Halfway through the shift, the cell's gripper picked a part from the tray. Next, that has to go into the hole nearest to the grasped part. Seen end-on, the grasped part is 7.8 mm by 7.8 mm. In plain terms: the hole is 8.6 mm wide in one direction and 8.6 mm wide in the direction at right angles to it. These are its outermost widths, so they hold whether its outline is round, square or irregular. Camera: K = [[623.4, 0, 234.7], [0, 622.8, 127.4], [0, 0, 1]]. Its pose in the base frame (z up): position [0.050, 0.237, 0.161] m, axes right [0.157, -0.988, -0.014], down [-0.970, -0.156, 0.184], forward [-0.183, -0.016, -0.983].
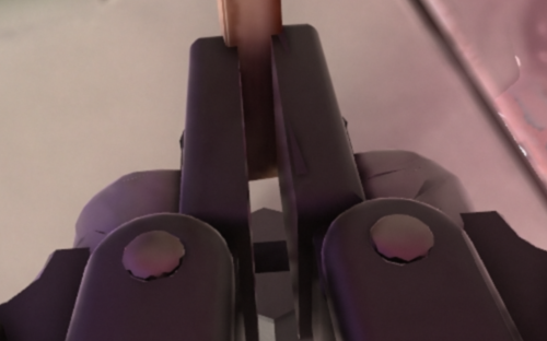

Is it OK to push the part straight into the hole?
Not yet. Twist the part 7° clockwise, as seen from its rear end. Shift the part 5.9 mm away from the camera. Then slide it straight in.
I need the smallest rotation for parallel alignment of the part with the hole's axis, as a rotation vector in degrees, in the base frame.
[0, 1, 0]
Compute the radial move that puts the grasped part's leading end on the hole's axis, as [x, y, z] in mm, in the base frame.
[1.7, 0.2, -5.6]
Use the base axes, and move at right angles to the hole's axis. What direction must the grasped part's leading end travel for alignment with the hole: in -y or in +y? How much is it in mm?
+y, 0.2 mm
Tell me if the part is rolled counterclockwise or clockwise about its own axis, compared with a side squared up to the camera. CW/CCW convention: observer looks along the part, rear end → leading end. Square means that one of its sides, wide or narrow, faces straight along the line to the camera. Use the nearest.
Counterclockwise
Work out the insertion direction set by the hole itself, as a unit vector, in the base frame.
[-0.93, -0.23, -0.29]
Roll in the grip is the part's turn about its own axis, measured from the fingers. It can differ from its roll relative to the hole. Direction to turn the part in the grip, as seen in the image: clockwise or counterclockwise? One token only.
clockwise
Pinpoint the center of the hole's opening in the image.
[268, 256]
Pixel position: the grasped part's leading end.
[260, 167]
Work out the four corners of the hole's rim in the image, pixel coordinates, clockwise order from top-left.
[243, 243], [290, 240], [294, 270], [244, 274]
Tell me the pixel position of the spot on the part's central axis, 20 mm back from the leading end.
[251, 46]
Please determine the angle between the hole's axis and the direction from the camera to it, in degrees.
51°
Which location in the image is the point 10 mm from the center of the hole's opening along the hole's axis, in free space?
[264, 210]
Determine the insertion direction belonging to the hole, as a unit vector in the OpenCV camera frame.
[0.08, 0.89, 0.45]
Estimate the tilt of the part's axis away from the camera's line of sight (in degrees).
58°
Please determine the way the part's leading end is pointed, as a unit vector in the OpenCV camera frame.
[0.08, 0.88, 0.47]
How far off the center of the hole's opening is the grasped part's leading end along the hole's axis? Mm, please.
22.2 mm
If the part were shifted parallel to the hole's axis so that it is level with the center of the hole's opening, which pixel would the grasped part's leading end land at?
[268, 278]
